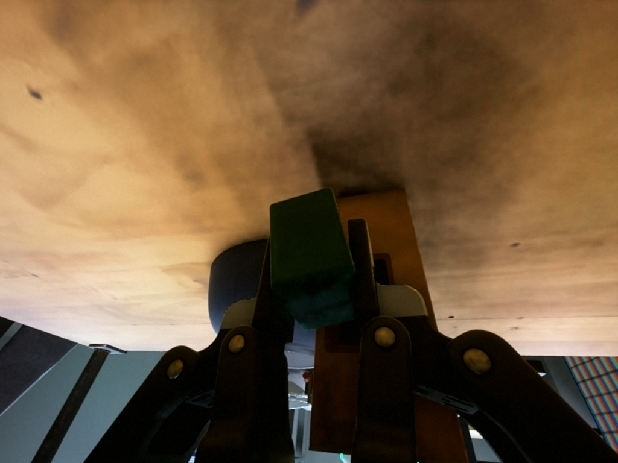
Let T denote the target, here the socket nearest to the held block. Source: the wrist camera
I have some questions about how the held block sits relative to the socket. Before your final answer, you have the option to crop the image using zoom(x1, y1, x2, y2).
zoom(250, 210, 450, 410)
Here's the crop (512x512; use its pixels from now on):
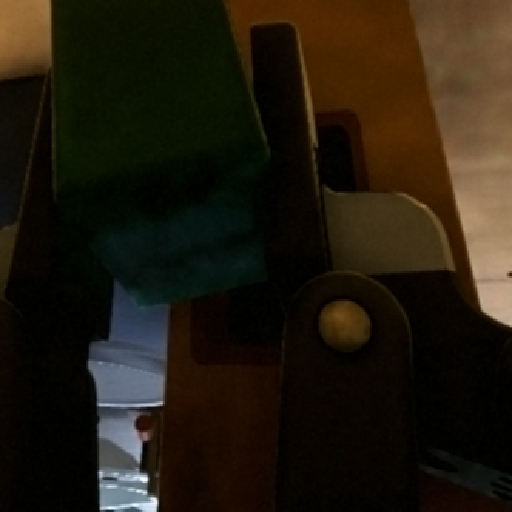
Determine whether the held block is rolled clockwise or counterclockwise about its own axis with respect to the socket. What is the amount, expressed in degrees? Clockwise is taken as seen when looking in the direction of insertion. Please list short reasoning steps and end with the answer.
Across its leading end, its midline runs from (126, 203) to (270, 167)
Matched to the socket, that would run from (126, 189) to (272, 180)
So it's rolled about 12° counterclockwise
=> Counterclockwise, 12°
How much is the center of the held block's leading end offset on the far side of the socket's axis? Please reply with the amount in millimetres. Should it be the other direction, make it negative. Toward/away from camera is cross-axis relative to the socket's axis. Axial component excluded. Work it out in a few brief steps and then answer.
Leading end at (197, 185), socket at (280, 225)
Gap along the axis ≈ 13.0 mm
Pushed straight in, it lands at (213, 219)
Its miss has a component of 30.2 px farther from the camera
Scale that way ≈ 5.07 px/mm
Offset = 30.2 / 5.07 = 6.0 mm
=> 6.0
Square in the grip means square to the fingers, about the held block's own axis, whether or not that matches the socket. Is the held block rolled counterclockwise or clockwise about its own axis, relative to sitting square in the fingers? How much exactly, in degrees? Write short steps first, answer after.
Across its leading end, its midline runs from (126, 203) to (270, 167)
Square in the fingers, that would run from (126, 192) to (272, 178)
So it's rolled about 10° counterclockwise
=> Counterclockwise, 10°
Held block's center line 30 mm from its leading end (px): (150, 79)
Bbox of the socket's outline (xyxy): [202, 124, 376, 343]
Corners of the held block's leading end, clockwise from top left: (117, 114), (245, 80), (301, 277), (137, 314)
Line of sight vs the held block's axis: 32°
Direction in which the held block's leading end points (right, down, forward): [0.27, 0.63, 0.73]
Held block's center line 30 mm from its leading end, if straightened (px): (147, 81)
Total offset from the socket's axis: 12.5 mm
